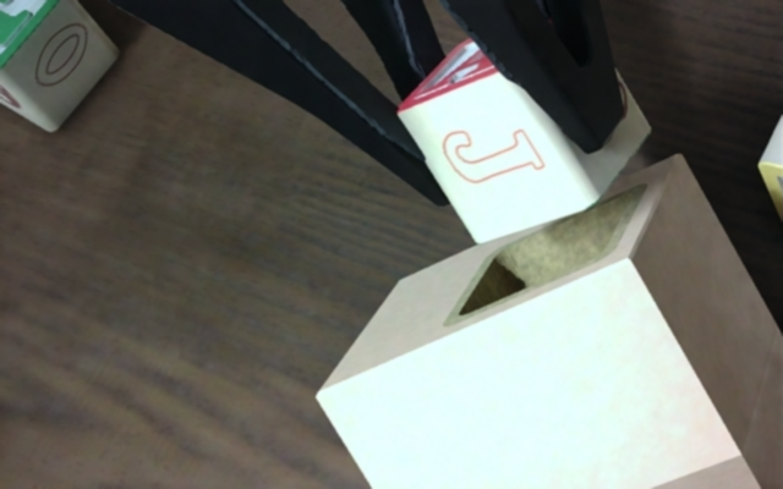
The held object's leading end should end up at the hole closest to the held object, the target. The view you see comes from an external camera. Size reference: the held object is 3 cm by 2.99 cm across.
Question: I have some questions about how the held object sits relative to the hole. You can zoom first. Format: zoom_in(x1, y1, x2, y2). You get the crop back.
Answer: zoom_in(363, 30, 783, 450)
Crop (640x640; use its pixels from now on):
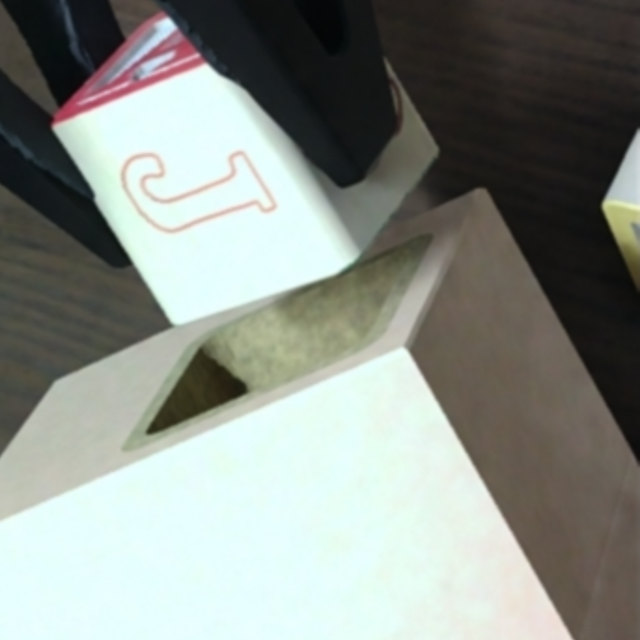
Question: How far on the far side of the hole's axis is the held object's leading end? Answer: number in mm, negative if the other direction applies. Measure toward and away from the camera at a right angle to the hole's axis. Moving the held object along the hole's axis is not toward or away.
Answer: -0.8
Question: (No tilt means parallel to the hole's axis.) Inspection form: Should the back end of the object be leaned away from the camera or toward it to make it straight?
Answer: The back end should be leaned 4° away from the camera.
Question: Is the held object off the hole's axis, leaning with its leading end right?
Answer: Yes
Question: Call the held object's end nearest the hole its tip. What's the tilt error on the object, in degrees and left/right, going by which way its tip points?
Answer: 2° right
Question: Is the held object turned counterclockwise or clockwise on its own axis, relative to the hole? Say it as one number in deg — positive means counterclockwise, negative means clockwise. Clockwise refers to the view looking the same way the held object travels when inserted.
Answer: -15
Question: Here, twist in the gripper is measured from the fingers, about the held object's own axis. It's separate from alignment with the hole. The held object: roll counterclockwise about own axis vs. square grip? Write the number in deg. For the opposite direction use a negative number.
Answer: -6
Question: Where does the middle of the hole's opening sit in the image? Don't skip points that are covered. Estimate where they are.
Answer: [279, 340]
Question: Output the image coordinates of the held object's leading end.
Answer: [307, 238]
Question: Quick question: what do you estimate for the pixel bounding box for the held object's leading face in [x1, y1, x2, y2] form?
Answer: [165, 145, 448, 332]
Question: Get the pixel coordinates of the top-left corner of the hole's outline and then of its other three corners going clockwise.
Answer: [204, 338], [415, 243], [364, 342], [139, 441]
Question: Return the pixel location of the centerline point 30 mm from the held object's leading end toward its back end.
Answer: [183, 37]
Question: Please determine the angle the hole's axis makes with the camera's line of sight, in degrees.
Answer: 76 degrees
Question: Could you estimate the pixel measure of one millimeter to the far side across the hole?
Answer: 2.0
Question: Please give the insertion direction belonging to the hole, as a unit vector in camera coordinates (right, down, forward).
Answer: [0.50, 0.84, 0.20]
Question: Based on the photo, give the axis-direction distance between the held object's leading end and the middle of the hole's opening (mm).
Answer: 9.8 mm
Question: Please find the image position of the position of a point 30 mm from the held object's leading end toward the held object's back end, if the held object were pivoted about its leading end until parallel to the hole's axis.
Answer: [188, 31]
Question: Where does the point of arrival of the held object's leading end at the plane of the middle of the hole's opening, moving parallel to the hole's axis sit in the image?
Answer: [345, 305]
